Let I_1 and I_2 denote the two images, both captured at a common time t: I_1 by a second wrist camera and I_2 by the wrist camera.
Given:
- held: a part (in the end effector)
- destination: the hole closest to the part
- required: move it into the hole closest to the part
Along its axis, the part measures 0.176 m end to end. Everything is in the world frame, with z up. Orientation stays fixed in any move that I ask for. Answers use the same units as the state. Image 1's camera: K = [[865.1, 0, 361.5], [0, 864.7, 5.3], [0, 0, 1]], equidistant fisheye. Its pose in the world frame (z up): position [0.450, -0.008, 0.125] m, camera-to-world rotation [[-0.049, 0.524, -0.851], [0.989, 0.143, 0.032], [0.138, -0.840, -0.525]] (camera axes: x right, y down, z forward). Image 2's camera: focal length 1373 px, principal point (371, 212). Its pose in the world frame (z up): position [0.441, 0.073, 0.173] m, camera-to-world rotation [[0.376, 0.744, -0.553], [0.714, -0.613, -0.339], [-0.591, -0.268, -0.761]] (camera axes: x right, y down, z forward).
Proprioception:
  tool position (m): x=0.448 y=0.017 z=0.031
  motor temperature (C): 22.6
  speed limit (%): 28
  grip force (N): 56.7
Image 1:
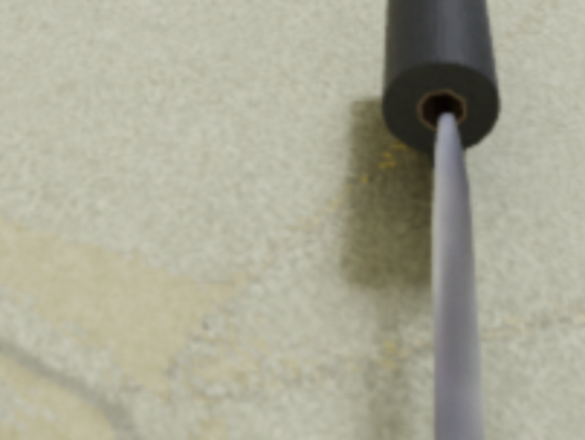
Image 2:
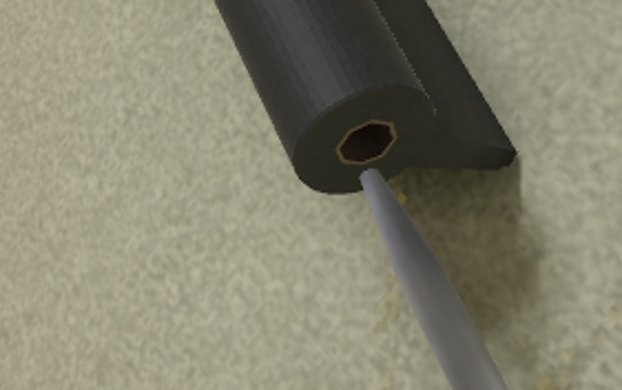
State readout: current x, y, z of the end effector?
x=0.448 y=0.017 z=0.031

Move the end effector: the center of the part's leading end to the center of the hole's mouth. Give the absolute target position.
x=0.441 y=0.017 z=0.027
